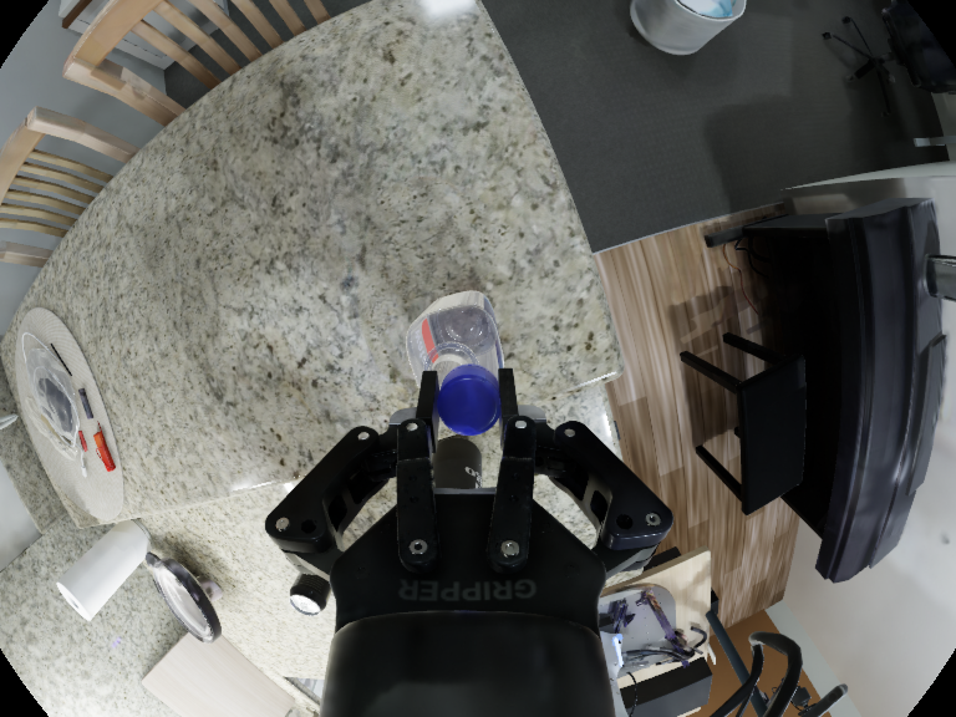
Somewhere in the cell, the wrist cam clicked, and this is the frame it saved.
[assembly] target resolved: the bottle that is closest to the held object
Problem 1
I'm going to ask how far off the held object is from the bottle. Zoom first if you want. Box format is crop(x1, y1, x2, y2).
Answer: crop(390, 310, 550, 470)
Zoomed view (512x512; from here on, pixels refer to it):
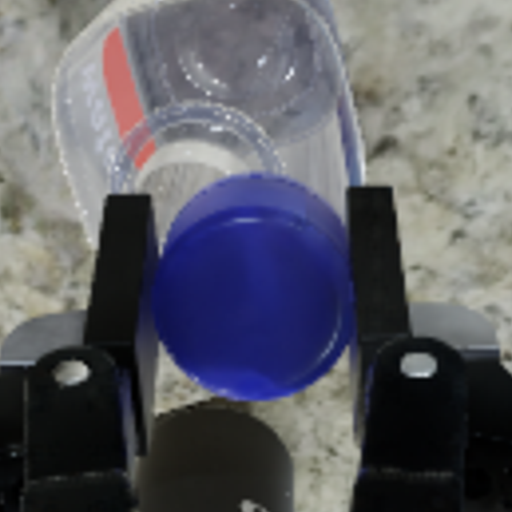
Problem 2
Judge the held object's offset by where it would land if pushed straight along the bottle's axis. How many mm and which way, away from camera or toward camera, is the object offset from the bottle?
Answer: 1.6 mm away from the camera.
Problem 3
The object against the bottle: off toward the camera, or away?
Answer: away
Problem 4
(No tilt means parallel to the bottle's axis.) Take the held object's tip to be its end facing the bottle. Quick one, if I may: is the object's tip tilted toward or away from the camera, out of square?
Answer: Away
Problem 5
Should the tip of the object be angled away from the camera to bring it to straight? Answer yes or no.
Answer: no
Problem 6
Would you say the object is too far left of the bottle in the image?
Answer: No
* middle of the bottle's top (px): [188, 223]
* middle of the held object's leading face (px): [257, 264]
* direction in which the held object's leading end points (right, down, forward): [0.00, -0.20, 0.98]
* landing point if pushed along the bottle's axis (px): [259, 243]
